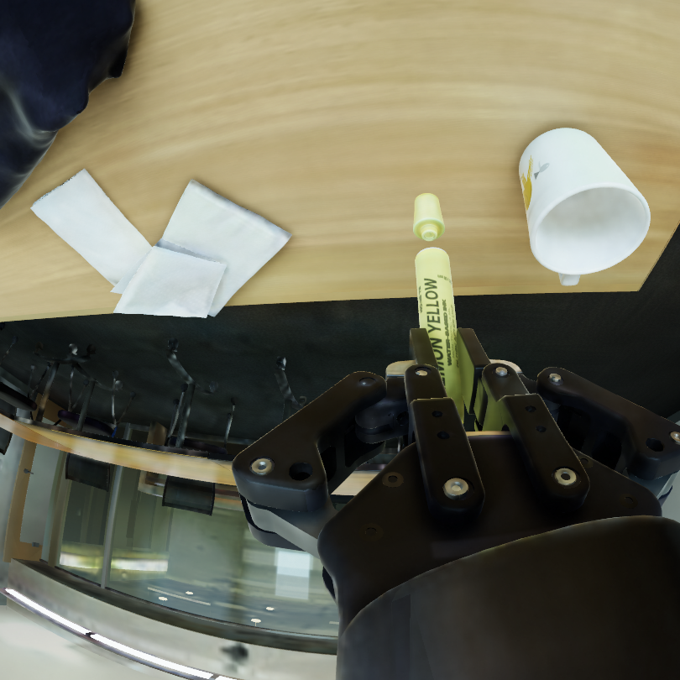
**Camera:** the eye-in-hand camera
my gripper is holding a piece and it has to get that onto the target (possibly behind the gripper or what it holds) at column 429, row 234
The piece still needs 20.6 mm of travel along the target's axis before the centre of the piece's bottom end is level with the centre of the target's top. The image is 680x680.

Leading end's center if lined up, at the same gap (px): (431, 261)
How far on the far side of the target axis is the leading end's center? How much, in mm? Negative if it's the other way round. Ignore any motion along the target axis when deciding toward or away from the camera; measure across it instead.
-2
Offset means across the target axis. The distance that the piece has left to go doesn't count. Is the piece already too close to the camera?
Yes
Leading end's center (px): (431, 258)
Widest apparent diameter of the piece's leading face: 34 px
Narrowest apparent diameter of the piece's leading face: 23 px
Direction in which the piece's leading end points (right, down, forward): [0.01, -0.84, 0.55]
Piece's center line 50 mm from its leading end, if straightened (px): (436, 340)
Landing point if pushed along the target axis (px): (429, 230)
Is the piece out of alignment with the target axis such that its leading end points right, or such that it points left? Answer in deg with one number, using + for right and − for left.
-1
